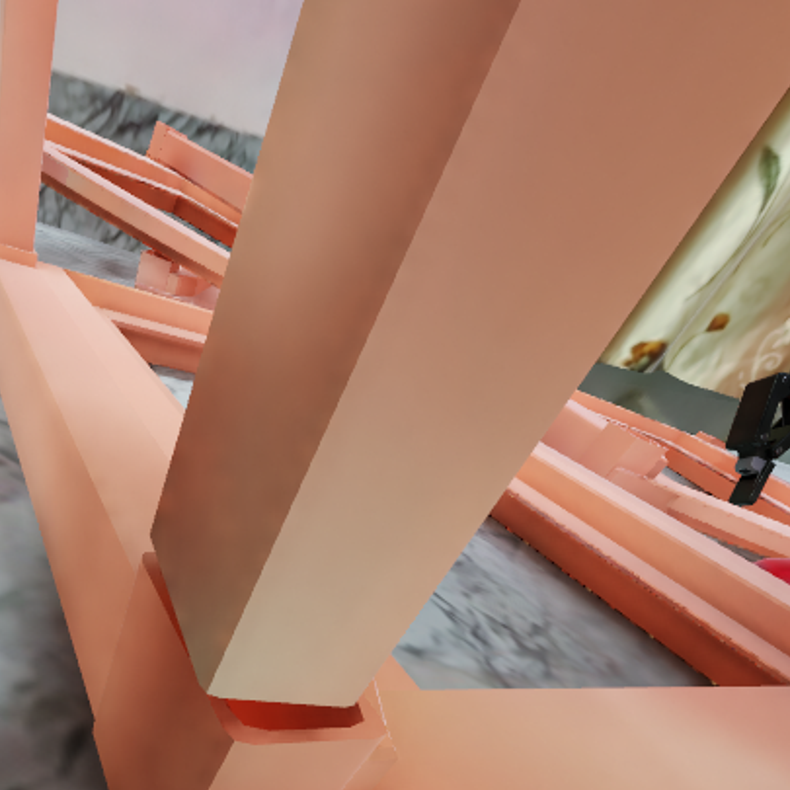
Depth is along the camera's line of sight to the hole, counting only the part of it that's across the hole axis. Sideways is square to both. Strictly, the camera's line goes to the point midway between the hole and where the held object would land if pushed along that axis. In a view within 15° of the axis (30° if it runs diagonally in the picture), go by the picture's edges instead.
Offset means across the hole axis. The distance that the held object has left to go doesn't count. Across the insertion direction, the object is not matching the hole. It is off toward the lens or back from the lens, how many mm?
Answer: Toward the lens, 3.1 mm.
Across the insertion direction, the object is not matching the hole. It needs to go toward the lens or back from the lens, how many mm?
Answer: Back from the lens, 3.1 mm.
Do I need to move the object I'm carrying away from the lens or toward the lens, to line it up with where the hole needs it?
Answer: I need to move it away from the lens.
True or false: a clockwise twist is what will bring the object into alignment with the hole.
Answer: False
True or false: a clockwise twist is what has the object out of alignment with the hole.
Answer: True
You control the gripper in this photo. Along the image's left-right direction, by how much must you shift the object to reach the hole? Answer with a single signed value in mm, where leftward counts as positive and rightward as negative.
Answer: -3.1 mm
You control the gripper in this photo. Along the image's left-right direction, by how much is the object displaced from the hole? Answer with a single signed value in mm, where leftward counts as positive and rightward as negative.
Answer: +3.1 mm
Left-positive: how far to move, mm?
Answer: -3.1 mm
